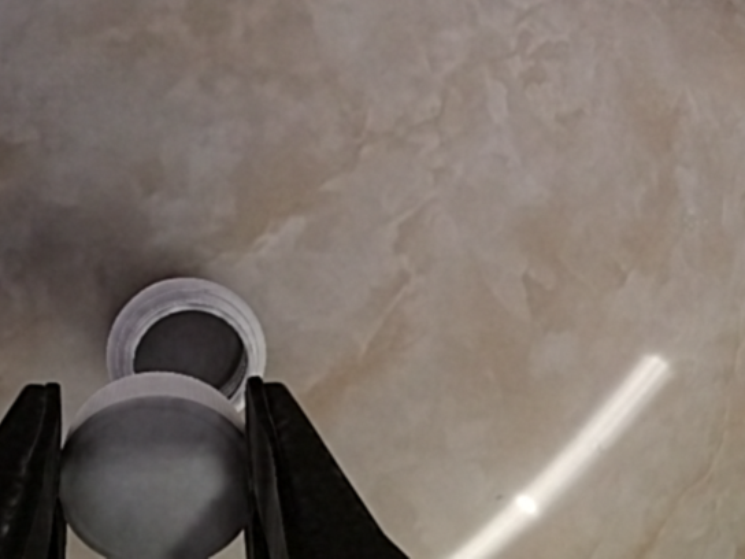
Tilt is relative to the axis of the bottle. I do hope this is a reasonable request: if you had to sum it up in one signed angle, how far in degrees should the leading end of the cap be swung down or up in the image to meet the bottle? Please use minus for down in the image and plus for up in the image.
-7.2°
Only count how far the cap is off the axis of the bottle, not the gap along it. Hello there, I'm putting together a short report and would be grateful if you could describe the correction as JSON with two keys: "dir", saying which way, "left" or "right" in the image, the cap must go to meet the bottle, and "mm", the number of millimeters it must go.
{"dir": "right", "mm": 6}
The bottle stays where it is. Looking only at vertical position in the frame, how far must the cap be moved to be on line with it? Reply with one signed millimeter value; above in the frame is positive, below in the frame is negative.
+12 mm
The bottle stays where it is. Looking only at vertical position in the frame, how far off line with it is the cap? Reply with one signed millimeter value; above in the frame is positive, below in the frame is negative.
-12 mm
